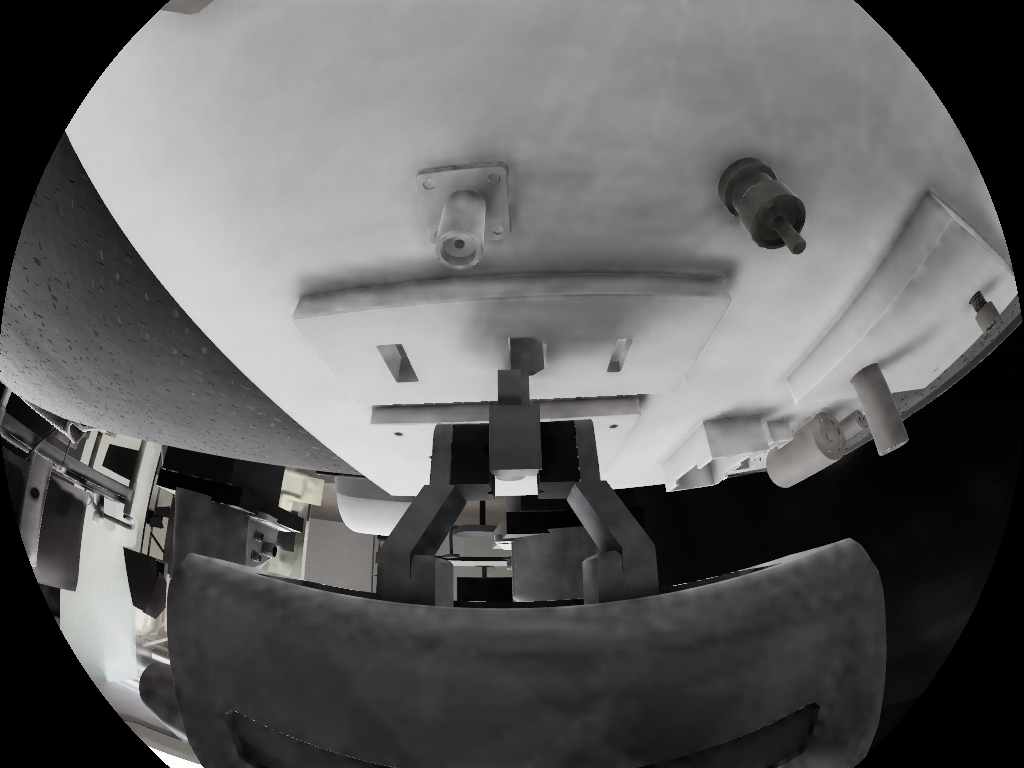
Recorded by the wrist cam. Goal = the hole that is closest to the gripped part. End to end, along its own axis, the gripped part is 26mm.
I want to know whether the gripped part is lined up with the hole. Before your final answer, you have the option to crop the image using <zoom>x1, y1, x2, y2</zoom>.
<zoom>400, 290, 600, 490</zoom>
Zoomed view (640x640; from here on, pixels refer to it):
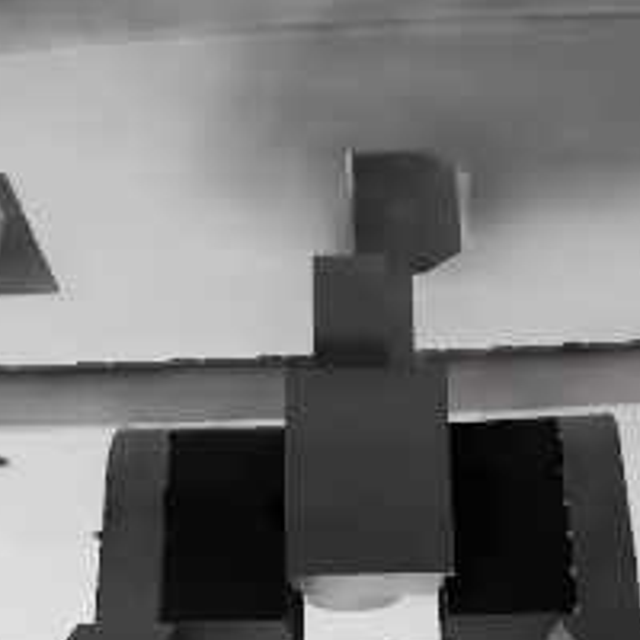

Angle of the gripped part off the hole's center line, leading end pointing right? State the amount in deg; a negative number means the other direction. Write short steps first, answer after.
Leading end at [362, 289]
20 mm back along its center line: [367, 516]
If it were straight, that would be at [369, 504]
The difference has a component of 3.4 px left
At about 12.34 px/mm, that's 3.4 / 12.34 = 0.3 mm
Its rear end leans asin(0.3 / 20) = 1° that way, so its leading end points right
So: 1

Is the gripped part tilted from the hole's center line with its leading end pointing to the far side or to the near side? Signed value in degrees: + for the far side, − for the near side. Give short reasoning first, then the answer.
If it were straight, the gripped part would be seen about 58° from end-on
It's seen about 70° from end-on
Its rear end leans 70 - 58 = 12° to the far side, so its leading end points to the near side
So: -12

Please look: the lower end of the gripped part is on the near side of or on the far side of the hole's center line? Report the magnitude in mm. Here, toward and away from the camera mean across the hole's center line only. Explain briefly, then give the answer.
Leading end at [362, 289], hole at [407, 219]
Gap along the axis ≈ 5.2 mm
Pushed straight in, it lands at [360, 240]
Its miss has a component of 19.3 px to the far side
Scale that way ≈ 6.4 px/mm
Offset = 19.3 / 6.4 = 3.0 mm
So: Far side, 3.0 mm
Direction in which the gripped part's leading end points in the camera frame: [-0.02, -0.94, 0.33]
